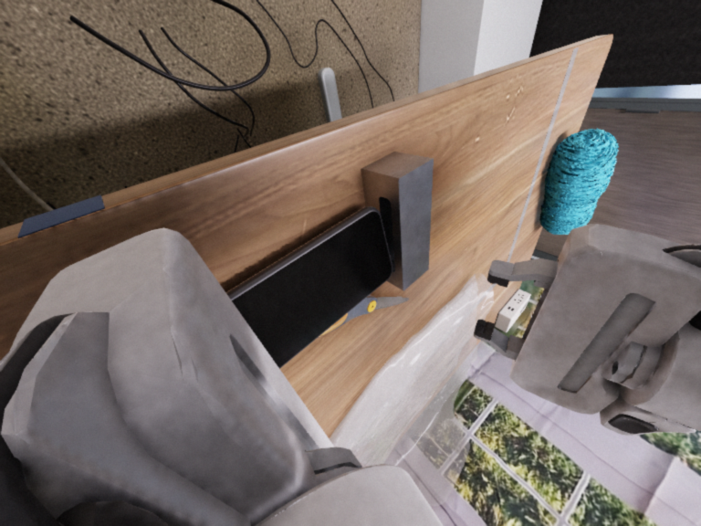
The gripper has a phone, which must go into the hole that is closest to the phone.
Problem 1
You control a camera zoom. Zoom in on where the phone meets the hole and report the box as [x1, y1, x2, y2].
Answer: [200, 160, 430, 390]
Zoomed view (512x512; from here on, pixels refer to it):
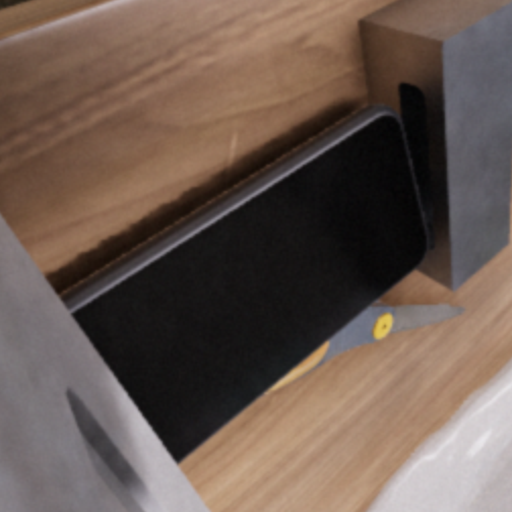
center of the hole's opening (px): x=418, y=174
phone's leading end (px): x=411, y=179
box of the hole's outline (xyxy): [398, 82, 434, 248]
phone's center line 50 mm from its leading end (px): x=318, y=246
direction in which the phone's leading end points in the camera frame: [0.74, -0.53, 0.42]
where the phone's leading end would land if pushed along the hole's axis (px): x=414, y=177
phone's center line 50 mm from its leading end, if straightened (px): x=319, y=245
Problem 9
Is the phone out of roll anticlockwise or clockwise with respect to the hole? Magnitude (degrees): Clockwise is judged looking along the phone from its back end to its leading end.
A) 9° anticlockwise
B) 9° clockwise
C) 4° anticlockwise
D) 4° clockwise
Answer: A
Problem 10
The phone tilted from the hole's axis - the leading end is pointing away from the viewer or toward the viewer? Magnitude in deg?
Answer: toward, 1°
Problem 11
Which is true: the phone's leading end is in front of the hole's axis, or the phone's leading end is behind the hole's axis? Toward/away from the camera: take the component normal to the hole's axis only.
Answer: behind
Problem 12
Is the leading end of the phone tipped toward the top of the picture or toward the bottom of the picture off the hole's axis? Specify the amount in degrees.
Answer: 0°
